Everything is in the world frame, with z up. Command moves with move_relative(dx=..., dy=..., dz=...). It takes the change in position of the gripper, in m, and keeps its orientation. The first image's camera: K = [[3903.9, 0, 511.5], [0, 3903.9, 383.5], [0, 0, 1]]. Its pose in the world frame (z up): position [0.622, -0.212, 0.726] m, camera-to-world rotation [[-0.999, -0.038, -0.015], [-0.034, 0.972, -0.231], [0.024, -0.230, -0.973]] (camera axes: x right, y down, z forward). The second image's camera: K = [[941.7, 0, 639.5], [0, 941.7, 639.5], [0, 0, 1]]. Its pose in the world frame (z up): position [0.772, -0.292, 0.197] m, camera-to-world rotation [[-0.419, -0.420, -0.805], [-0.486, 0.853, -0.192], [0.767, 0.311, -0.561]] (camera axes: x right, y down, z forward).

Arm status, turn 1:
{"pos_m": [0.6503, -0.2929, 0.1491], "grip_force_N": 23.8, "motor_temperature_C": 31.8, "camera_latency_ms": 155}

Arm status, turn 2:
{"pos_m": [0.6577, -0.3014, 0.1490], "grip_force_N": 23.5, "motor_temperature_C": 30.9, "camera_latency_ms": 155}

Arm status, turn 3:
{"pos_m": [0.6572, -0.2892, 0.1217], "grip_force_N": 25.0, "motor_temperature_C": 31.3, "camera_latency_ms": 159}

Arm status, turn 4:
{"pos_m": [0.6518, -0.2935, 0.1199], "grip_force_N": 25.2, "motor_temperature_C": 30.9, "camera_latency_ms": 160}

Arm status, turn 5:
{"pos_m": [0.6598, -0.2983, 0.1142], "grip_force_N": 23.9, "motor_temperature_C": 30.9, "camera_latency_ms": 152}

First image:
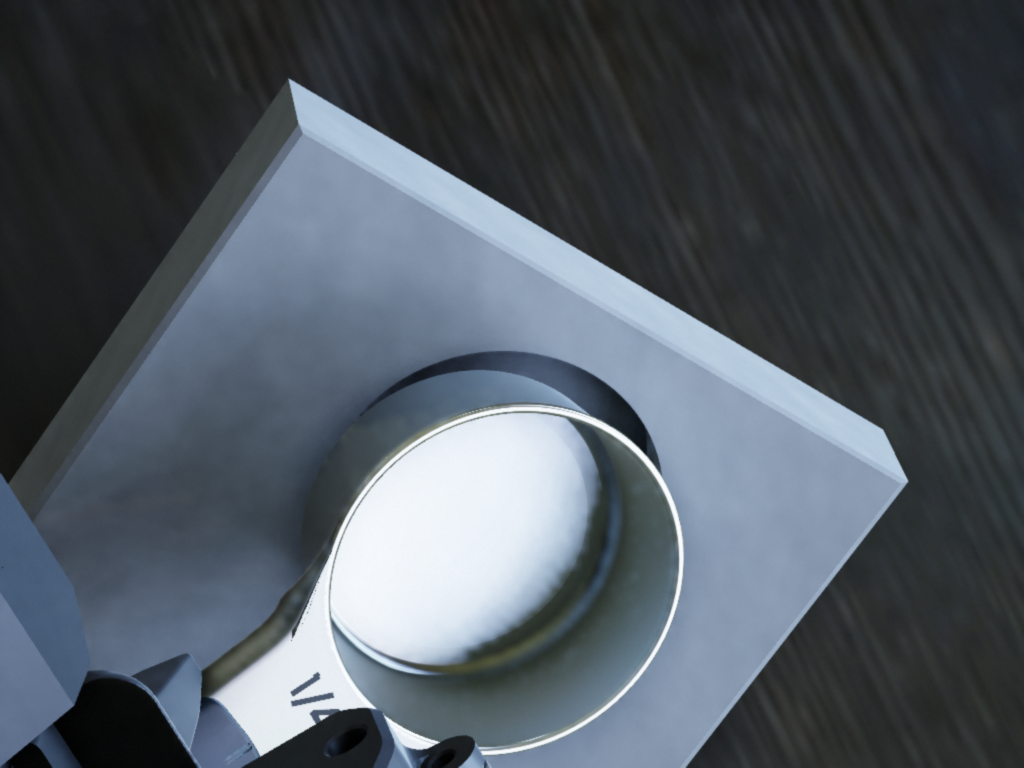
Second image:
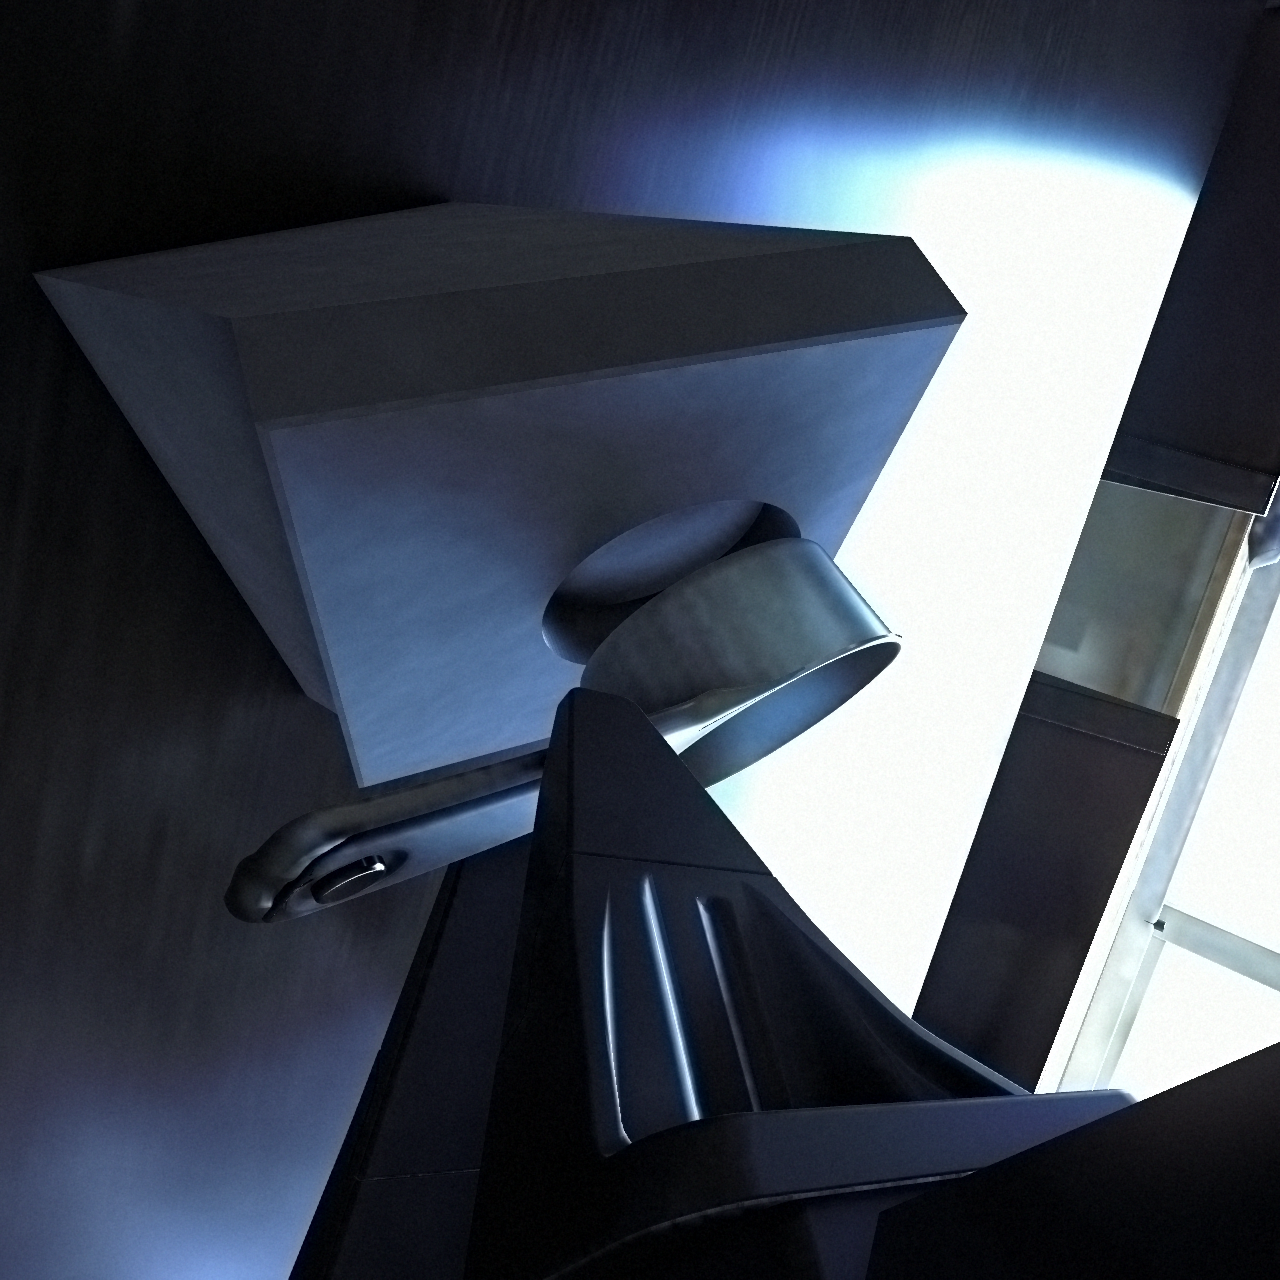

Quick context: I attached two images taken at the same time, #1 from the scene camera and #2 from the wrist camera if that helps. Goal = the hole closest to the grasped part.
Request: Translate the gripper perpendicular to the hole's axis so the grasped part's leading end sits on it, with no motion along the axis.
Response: move_relative(dx=-0.0071, dy=0.0021, dz=-0.0029)
